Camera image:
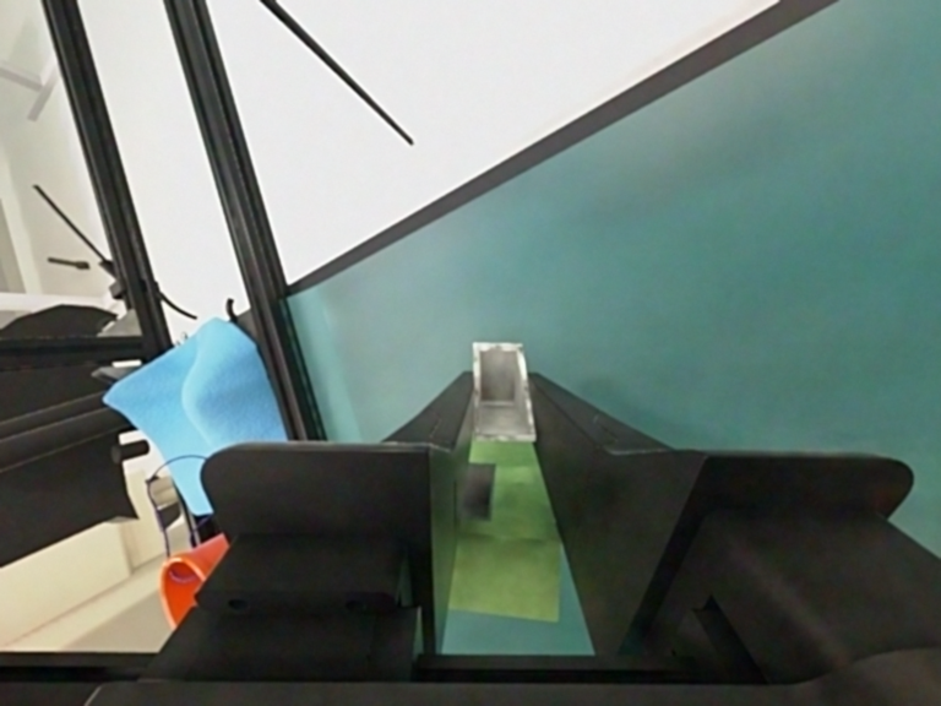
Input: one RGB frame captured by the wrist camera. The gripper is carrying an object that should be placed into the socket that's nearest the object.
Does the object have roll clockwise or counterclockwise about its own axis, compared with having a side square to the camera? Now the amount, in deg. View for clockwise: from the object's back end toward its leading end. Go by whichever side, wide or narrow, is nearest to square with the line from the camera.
Counterclockwise, 6.9 deg
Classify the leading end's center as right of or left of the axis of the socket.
Right
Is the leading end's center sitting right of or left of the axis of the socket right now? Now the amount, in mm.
Right, 12.4 mm
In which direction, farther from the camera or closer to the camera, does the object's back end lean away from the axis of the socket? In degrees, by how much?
Closer, 1.4 deg
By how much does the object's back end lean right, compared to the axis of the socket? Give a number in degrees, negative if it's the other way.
0.4
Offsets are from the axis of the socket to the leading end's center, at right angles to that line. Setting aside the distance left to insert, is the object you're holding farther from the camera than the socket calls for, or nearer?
Farther
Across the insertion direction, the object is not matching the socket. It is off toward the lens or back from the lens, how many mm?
Back from the lens, 5.3 mm.
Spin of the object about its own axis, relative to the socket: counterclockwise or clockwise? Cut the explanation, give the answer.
Counterclockwise
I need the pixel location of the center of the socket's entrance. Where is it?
(463, 485)
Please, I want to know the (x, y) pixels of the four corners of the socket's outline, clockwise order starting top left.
(445, 462), (493, 465), (488, 517), (423, 512)
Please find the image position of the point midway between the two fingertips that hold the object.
(495, 384)
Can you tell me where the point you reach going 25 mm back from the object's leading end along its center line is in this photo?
(501, 354)
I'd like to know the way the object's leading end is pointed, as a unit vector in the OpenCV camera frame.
[-0.01, 0.99, 0.13]
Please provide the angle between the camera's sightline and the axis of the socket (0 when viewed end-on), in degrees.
60.4 deg
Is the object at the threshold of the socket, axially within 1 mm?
No
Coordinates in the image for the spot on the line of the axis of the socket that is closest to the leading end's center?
(463, 428)
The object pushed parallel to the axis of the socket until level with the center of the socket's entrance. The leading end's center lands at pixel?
(498, 478)
